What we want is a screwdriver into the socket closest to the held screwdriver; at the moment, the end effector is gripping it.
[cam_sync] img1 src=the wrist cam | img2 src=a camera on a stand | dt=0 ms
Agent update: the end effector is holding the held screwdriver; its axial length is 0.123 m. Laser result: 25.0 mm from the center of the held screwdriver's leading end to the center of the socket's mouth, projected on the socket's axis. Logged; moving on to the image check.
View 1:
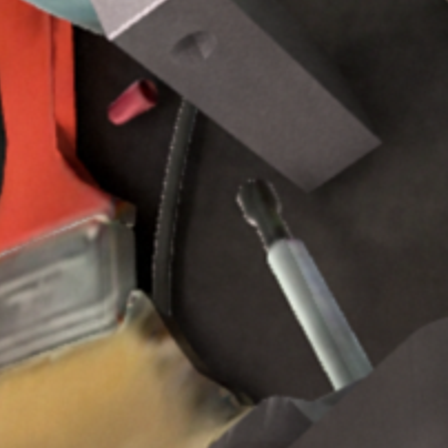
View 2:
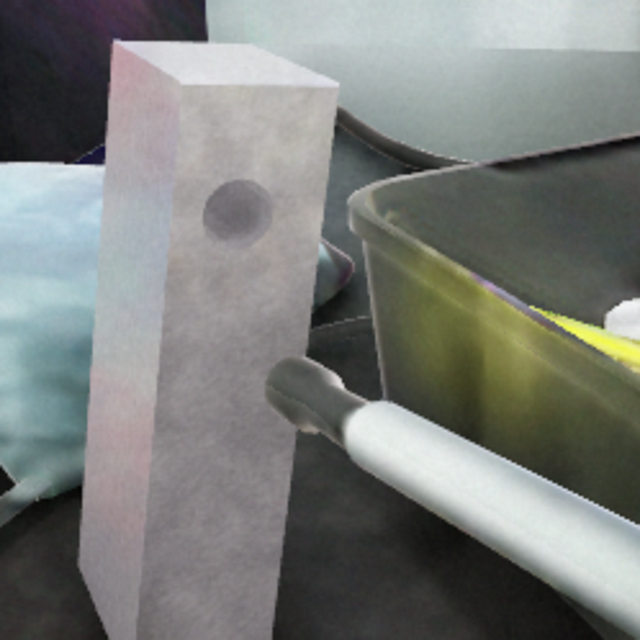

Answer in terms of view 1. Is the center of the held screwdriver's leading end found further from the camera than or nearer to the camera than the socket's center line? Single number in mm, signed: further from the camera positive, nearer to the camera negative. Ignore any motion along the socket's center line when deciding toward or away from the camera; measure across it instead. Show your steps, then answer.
View 1: leading end at (253, 190), socket at (193, 48)
View 2: leading end at (290, 385), socket at (238, 215)
Let g be the gap along the axis, d the offset away from view 1's camera, and s the offset to the right in view 1
s ≈ -1.9 mm
In view 1 it looks 25.4 mm out along the axis: 0.8 g + 0.61 d = 25.4
In view 2 it looks 9.2 mm across the axis (down is positive): 0.92 d - 0.38 s = 9.2
Solving: g = 24.7 mm, d = 9.2 mm
Answer: 9.2
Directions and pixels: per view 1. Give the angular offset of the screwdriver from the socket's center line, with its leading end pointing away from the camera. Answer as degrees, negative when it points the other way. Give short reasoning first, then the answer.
If it were straight, the screwdriver would be seen about 59° from end-on
It's seen about 49° from end-on
Its tail end leans 59 - 49 = 10° nearer to the camera, so its leading end points further from the camera
Answer: 10
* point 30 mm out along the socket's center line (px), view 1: (262, 182)
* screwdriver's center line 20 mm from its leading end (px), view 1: (299, 276)
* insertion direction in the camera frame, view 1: [-0.35, -0.70, 0.62]
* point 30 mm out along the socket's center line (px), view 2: (367, 320)
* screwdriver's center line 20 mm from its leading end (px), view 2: (419, 458)
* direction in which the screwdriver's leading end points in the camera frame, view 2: [-0.39, -0.11, 0.91]
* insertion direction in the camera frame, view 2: [-0.32, -0.28, 0.91]
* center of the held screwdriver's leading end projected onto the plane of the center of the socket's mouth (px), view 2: (197, 286)
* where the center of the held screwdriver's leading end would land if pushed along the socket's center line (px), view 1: (198, 81)
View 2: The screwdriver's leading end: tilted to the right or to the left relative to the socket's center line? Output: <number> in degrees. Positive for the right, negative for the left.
-5
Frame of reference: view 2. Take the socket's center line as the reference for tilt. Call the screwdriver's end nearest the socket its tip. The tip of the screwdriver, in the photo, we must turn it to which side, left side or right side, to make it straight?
right
